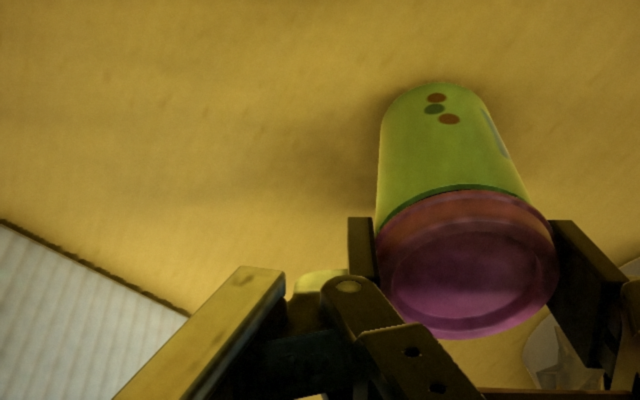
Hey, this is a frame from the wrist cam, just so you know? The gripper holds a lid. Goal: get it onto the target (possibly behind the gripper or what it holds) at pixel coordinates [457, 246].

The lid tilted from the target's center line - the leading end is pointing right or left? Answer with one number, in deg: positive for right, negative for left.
-0.9
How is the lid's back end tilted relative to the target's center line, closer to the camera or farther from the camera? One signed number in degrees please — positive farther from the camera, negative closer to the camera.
-1.1
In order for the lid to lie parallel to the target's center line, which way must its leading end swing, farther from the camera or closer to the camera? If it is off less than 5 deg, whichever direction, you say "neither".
neither
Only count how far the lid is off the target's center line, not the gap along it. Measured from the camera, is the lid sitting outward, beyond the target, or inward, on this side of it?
Outward
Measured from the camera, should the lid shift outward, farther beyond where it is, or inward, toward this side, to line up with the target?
Inward
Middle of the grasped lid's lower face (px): [460, 259]
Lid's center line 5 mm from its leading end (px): [463, 273]
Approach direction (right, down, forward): [0.03, -0.67, 0.74]
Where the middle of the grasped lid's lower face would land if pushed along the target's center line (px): [458, 251]
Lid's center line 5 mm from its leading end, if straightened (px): [462, 273]
